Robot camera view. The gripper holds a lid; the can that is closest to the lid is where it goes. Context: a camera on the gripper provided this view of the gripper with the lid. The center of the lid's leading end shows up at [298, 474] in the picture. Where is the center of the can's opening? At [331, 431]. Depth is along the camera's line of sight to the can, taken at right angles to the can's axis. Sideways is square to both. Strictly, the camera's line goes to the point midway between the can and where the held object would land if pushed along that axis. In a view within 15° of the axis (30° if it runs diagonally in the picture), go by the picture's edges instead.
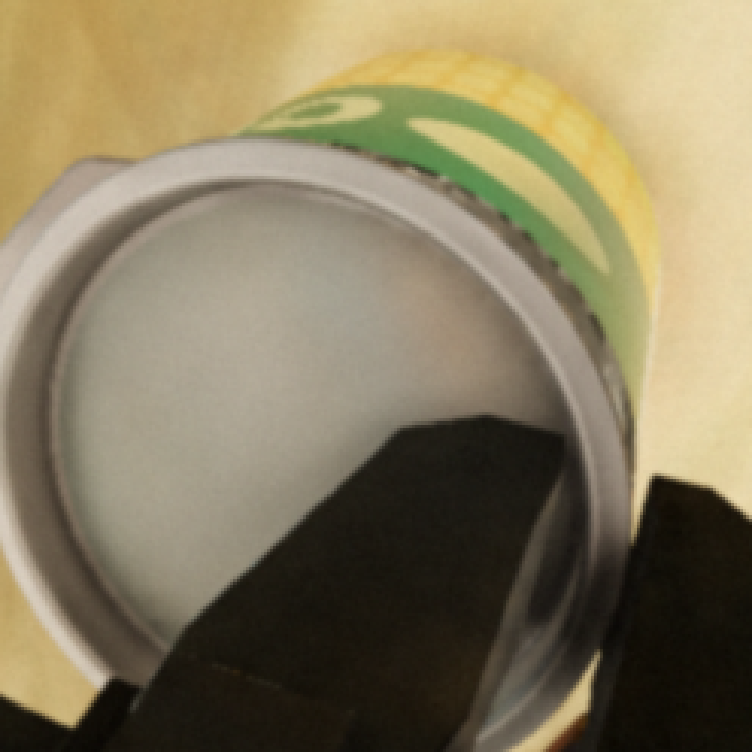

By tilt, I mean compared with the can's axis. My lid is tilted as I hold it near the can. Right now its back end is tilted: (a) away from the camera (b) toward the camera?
b
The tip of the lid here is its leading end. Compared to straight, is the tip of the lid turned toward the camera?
No
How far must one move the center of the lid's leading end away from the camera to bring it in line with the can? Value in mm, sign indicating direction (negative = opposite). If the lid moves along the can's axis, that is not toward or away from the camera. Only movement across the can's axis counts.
+3
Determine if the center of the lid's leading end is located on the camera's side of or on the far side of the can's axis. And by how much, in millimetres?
camera's side, 3 mm
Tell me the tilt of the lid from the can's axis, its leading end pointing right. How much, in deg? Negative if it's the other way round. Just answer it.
+5
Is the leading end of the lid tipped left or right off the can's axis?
right
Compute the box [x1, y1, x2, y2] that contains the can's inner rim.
[85, 150, 622, 648]
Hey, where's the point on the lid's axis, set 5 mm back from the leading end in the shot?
[279, 494]
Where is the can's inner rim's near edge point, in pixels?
[483, 204]
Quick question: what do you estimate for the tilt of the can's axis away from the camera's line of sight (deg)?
38°
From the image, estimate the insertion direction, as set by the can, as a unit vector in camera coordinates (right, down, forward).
[0.29, -0.41, 0.87]
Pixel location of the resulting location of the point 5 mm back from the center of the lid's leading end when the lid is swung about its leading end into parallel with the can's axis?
[279, 503]
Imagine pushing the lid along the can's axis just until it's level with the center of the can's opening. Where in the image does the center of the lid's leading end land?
[339, 414]
